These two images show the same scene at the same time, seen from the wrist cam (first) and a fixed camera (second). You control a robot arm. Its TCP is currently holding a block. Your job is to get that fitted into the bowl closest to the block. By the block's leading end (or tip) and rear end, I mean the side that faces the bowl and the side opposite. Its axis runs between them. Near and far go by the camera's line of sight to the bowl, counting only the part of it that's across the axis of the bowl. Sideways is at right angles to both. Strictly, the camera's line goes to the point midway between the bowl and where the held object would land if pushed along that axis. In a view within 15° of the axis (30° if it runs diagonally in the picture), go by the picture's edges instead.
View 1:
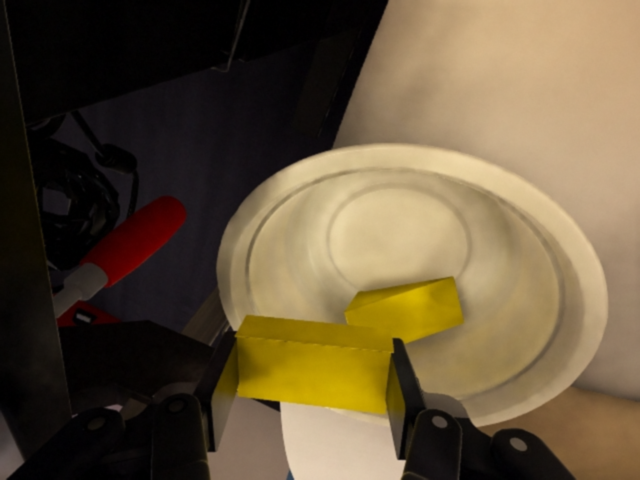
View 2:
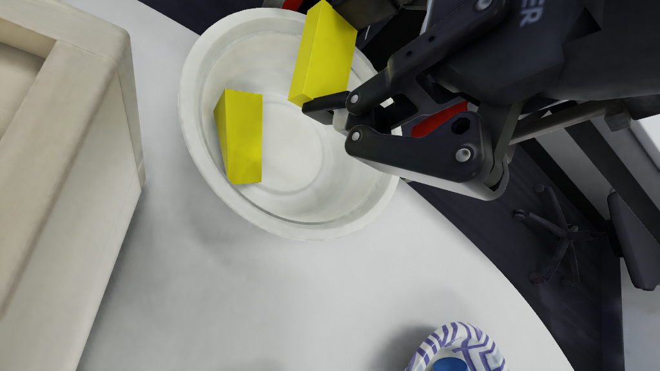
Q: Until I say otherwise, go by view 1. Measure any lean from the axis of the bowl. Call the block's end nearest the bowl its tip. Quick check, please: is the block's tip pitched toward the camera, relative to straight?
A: No
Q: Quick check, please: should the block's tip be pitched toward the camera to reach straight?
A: Yes
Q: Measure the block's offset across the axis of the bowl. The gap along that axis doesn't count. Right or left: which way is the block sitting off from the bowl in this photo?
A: left
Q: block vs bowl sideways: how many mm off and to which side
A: 25 mm, left
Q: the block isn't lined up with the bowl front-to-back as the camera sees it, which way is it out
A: back, away from the camera
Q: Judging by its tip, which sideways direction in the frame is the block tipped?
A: Left
